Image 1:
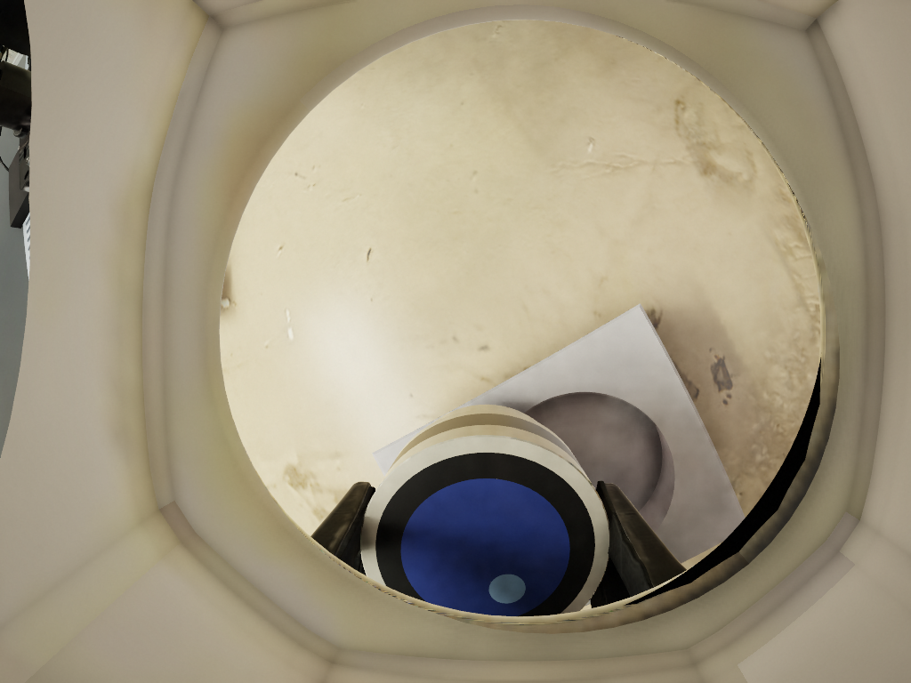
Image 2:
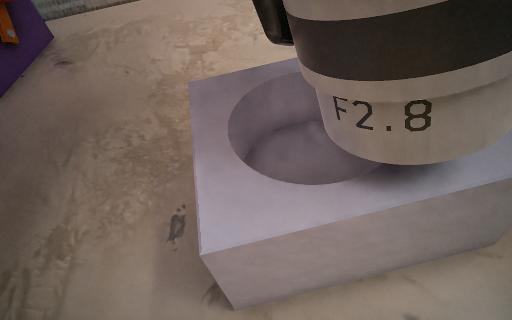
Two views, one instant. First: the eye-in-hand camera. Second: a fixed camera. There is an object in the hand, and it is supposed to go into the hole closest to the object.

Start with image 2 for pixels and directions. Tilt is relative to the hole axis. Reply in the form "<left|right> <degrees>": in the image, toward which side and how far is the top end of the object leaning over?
left 13
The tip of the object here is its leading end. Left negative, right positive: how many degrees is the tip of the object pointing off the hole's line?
13°
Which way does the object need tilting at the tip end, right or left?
Left
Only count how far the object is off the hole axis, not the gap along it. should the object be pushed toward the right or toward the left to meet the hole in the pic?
toward the left
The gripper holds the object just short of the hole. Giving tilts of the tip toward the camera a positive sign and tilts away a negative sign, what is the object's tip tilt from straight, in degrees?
+2°
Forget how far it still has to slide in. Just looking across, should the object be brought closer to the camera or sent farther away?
farther away
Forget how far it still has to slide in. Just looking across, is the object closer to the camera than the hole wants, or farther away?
closer
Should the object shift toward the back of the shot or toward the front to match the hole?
Toward the back
